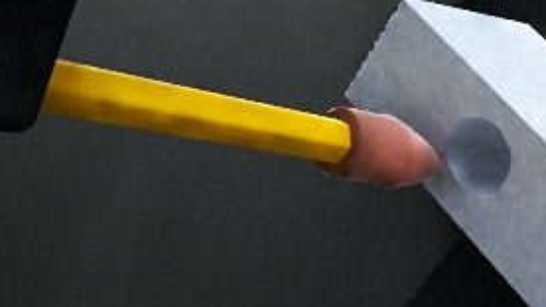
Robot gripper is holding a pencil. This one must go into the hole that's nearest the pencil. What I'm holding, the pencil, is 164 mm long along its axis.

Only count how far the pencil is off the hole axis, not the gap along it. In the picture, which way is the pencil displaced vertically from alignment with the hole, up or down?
Down
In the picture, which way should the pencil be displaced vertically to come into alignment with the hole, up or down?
Up
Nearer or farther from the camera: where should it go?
nearer
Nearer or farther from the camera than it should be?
farther
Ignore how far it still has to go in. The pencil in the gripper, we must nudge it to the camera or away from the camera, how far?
To the camera, 11 mm.
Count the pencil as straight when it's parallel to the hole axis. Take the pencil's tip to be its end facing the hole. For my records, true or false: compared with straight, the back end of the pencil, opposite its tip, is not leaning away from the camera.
False
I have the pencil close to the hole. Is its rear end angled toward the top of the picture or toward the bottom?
Top
